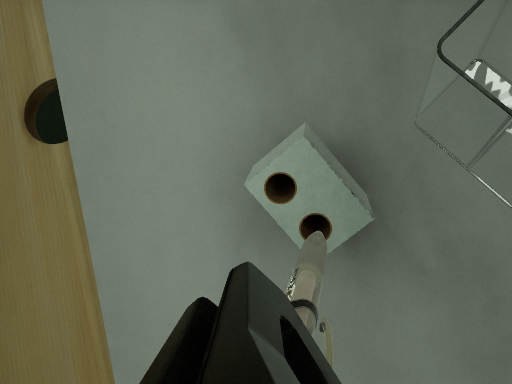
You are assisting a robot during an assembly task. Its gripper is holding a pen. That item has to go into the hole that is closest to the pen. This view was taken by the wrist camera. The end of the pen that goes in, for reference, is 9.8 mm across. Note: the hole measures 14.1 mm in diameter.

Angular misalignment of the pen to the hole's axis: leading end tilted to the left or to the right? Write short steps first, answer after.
Leading end at (318, 234)
50 mm back along its center line: (308, 271)
If it were straight, that would be at (319, 282)
The difference has a component of 10.0 px to the left
At about 2.94 px/mm, that's 10.0 / 2.94 = 3.4 mm
Its back end leans asin(3.4 / 50) = 4° that way, so its leading end points to the right
Answer: Right
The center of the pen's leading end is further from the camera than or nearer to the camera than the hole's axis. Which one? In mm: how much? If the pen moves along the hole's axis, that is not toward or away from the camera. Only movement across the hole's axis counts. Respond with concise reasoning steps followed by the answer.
Leading end at (318, 234), hole at (315, 228)
Gap along the axis ≈ 29.0 mm
Pushed straight in, it lands at (318, 214)
Its miss has a component of 13.8 px nearer to the camera
Scale that way ≈ 2.0 px/mm
Offset = 13.8 / 2.0 = 6.9 mm
Answer: Nearer, 6.9 mm
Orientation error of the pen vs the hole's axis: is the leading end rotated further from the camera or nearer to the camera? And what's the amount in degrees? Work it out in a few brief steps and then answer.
Leading end at (318, 234)
50 mm back along its center line: (308, 271)
If it were straight, that would be at (319, 282)
The difference has a component of 10.2 px nearer to the camera
At about 2.72 px/mm, that's 10.2 / 2.72 = 3.7 mm
Its back end leans asin(3.7 / 50) = 4° that way, so its leading end points further from the camera
Answer: Further, 4 degrees
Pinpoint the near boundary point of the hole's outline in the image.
(315, 214)
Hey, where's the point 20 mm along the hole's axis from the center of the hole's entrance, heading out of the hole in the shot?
(315, 242)
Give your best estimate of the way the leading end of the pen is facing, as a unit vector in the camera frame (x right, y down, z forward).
[0.17, -0.18, 0.97]
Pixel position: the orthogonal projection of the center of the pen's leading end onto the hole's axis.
(315, 249)
